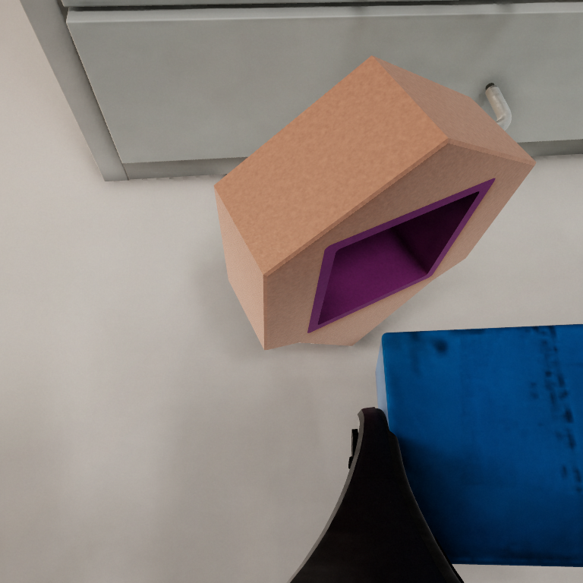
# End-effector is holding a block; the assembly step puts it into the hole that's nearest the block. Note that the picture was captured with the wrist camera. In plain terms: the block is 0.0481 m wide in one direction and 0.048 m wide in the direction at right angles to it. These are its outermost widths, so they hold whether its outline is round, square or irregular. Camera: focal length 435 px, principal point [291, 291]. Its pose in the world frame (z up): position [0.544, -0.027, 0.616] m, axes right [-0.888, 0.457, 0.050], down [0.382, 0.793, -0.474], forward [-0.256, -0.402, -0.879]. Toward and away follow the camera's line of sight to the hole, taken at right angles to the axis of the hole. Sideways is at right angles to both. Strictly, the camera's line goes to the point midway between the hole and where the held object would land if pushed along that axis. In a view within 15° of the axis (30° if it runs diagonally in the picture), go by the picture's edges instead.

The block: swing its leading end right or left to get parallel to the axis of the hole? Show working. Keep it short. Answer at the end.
Leading end at [463, 350]
30 mm back along its center line: [481, 464]
If it were straight, that would be at [536, 449]
The difference has a component of 53.3 px left
At about 3.99 px/mm, that's 53.3 / 3.99 = 13.4 mm
Its tail end leans asin(13.4 / 30) = 27° that way, so its leading end points right
So: Left
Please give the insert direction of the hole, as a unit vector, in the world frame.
[0.00, -1.00, 0.00]
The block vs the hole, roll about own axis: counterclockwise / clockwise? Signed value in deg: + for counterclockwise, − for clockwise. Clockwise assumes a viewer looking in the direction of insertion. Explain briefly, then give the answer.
Across its leading end, its midline runs from [377, 353] to [554, 346]
Matched to the hole, that would run from [380, 349] to [544, 351]
So it's rolled about 13° counterclockwise
So: 13
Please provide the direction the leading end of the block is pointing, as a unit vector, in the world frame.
[-0.44, -0.89, 0.13]
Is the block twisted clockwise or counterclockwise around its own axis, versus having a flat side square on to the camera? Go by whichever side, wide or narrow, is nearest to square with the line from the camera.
Clockwise
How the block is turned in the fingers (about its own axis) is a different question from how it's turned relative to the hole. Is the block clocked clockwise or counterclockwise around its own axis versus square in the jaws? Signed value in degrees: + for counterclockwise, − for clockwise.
6
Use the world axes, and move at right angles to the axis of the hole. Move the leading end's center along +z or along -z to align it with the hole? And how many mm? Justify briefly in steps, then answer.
Move right ≈ -2.9 mm, along [-0.86, 0.00, 0.51]
Move farther from the camera ≈ 4.9 mm, along [-0.51, 0.00, -0.86]
z: -2.9 × 0.51 + 4.9 × -0.86 = -5.7 mm
So: 5.7 mm -z
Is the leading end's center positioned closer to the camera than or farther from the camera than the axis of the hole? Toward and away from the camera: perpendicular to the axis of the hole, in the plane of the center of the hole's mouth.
Closer
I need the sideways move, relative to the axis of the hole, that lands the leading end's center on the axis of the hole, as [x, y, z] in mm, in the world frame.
[0.0, 0.0, -5.7]
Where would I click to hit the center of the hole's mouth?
[390, 265]
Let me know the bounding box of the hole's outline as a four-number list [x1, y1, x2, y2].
[317, 190, 480, 325]
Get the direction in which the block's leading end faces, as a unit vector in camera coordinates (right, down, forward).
[-0.01, -0.93, 0.36]
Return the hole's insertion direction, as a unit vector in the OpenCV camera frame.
[-0.46, -0.79, 0.40]
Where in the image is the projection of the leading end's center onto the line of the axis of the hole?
[456, 357]
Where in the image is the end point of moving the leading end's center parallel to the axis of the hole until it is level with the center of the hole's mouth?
[394, 255]
